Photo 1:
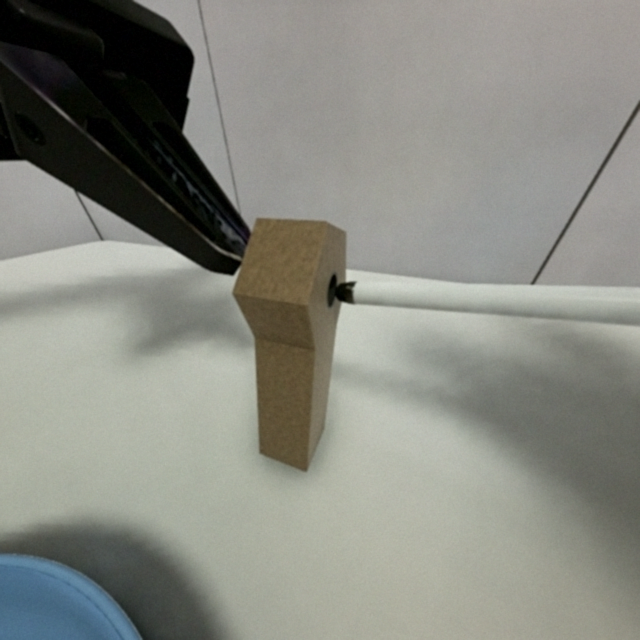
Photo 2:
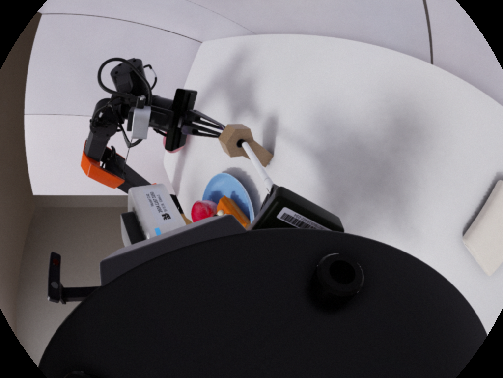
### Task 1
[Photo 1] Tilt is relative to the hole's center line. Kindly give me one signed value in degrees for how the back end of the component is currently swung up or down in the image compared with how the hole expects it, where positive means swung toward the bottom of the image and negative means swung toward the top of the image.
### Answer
-5°
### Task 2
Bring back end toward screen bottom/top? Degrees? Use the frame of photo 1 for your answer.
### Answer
Toward screen bottom, 5°
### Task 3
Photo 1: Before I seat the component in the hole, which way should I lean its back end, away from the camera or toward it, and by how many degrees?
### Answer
Away from the camera, by 13 degrees.
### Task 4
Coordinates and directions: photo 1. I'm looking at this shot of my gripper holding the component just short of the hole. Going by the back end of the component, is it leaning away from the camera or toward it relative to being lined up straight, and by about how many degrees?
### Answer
Toward the camera, 13°
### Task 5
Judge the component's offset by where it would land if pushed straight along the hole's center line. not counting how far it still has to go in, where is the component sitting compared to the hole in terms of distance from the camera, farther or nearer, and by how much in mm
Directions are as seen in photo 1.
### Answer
farther, 4 mm
